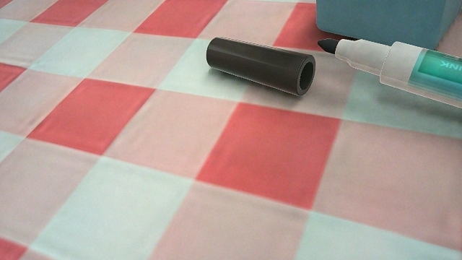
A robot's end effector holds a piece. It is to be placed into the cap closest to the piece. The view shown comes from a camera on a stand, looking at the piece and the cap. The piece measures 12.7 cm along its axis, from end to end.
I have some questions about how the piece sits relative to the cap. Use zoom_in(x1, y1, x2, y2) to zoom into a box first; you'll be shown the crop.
zoom_in(270, 0, 420, 150)
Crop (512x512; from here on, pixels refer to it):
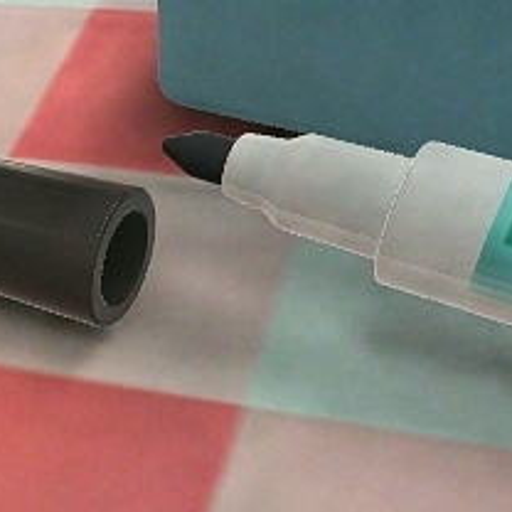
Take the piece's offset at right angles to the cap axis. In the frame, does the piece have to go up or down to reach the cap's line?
It has to go down in the frame.
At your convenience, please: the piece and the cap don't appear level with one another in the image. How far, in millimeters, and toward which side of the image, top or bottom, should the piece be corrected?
Toward the bottom, 13.1 mm
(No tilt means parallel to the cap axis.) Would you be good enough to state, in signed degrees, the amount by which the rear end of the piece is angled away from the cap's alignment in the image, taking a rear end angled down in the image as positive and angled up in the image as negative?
+3°
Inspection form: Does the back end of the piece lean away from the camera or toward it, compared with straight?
The back end leans 4° away from the camera.
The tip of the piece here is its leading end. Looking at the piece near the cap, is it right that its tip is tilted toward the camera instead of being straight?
Yes
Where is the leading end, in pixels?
(163, 143)
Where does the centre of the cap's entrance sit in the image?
(124, 258)
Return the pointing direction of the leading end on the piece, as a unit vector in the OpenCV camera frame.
[-0.83, -0.36, 0.43]
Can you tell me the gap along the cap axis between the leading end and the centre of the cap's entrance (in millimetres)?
0.6 mm
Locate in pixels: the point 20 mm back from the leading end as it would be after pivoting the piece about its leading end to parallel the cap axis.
(341, 182)
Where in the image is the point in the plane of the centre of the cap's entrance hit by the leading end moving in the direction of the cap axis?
(158, 142)
